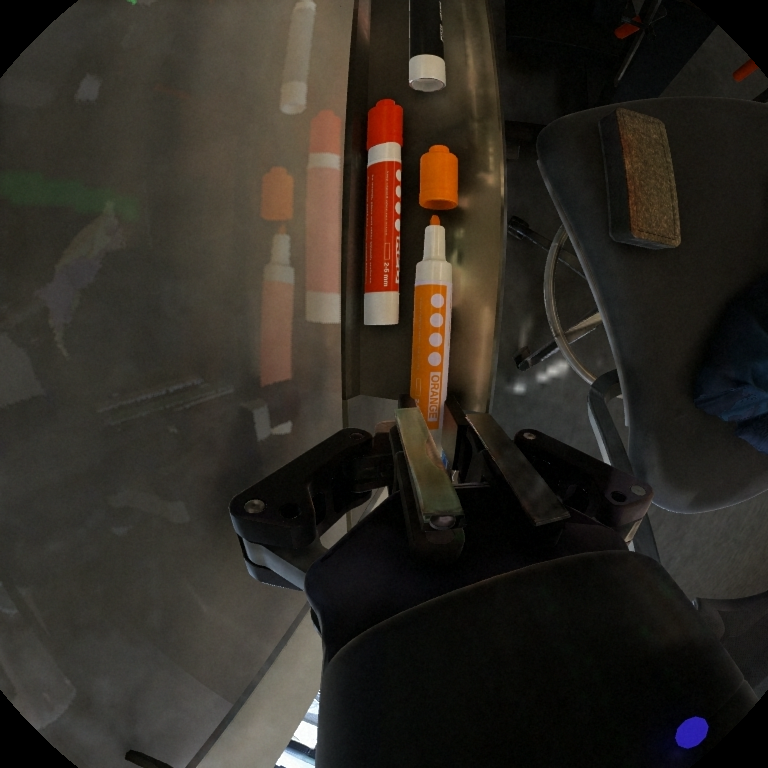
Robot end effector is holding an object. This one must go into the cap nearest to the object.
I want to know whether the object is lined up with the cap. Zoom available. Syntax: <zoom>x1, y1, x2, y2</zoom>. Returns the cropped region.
<zoom>400, 180, 500, 280</zoom>
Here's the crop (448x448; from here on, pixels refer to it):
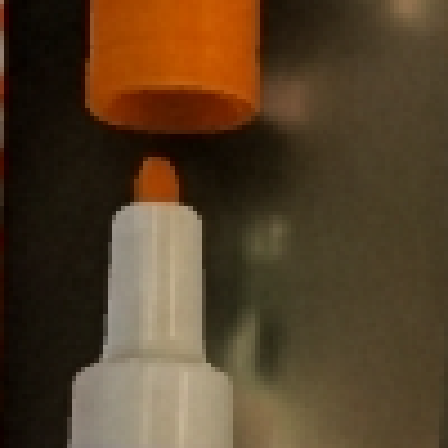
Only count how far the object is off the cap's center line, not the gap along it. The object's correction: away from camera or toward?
Toward the camera.
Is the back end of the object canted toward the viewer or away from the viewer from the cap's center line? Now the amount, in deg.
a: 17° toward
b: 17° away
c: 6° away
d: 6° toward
d
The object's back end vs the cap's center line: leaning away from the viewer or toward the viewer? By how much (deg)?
6° toward
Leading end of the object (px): (157, 160)
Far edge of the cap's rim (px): (172, 129)
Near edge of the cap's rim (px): (173, 90)
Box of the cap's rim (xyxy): [106, 90, 238, 129]
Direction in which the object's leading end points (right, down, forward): [0.03, -0.99, -0.12]
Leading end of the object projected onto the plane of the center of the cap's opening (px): (158, 121)
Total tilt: 6°
